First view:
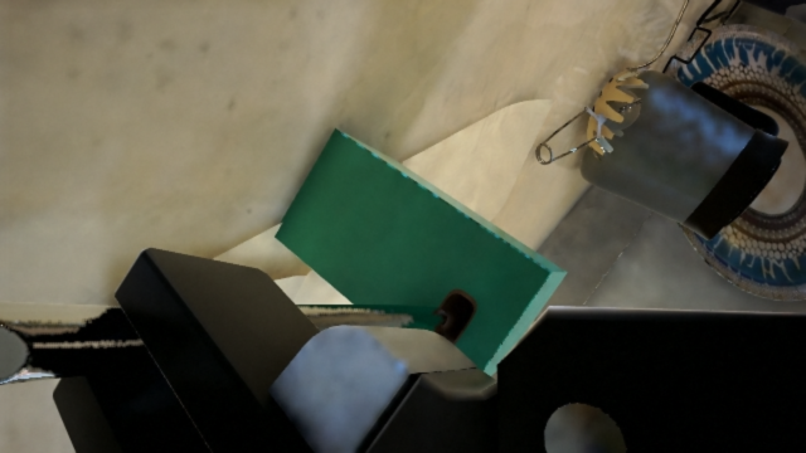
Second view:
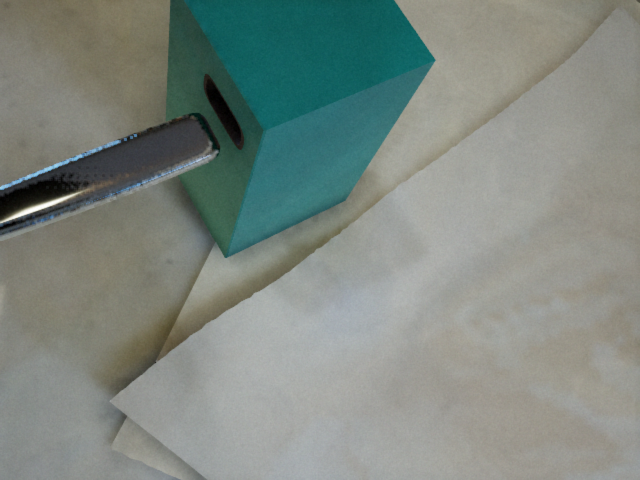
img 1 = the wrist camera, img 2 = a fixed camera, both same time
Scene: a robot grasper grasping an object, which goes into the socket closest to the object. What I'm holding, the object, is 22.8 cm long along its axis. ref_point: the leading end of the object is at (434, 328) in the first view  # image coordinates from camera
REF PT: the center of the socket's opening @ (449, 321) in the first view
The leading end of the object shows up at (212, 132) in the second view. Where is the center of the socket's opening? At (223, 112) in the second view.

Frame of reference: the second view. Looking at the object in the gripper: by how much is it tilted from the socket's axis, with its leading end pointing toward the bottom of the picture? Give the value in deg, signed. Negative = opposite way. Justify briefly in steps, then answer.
Leading end at (212, 132)
30 mm back along its center line: (106, 173)
If it were straight, that would be at (107, 174)
The difference has a component of 1.6 px toward the top of the picture
At about 4.0 px/mm, that's 1.6 / 4.0 = 0.4 mm
Its back end leans asin(0.4 / 30) = 1° that way, so its leading end points toward the bottom of the picture
Answer: +1
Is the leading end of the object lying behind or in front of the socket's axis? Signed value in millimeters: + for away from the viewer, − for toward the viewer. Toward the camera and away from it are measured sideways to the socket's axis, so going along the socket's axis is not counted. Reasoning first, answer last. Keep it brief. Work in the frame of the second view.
The second view: leading end at (212, 132), socket at (223, 112)
The first view: leading end at (434, 328), socket at (449, 321)
Let g be the gap along the axis, d the offset away from the second view's camera, and s the offset downward in the second view
s ≈ 4.0 mm
In the second view it looks 4.7 mm out along the axis: 0.95 g + 0.32 d = 4.7
In the first view it looks 0.7 mm across the axis (down is positive): -0.98 d + 0.21 s = 0.7
Solving: g = 4.9 mm, d = 0.1 mm
Answer: +0.1
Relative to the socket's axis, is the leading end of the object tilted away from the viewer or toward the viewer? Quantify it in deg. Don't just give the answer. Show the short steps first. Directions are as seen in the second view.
If it were straight, the object would be seen about 73° from end-on
It's seen about 78° from end-on
Its back end leans 78 - 73 = 5° away from the viewer, so its leading end points toward the viewer
Answer: toward, 5°
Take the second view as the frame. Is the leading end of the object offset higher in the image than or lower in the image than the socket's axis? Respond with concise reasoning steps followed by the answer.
Leading end at (212, 132), socket at (223, 112)
Gap along the axis ≈ 4.9 mm
Pushed straight in, it lands at (228, 126)
Its miss has a component of 15.0 px toward the bottom of the picture
Scale that way ≈ 3.76 px/mm
Offset = 15.0 / 3.76 = 4.0 mm
Answer: lower
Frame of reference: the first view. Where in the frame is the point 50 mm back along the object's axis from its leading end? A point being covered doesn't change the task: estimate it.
(352, 330)
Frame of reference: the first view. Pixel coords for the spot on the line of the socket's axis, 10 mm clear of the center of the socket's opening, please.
(439, 324)
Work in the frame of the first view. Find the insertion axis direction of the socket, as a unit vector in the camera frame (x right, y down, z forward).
[0.40, 0.09, 0.91]
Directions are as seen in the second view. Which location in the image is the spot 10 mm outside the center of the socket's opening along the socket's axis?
(190, 125)
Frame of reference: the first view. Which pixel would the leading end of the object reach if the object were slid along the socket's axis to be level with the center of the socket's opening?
(439, 326)
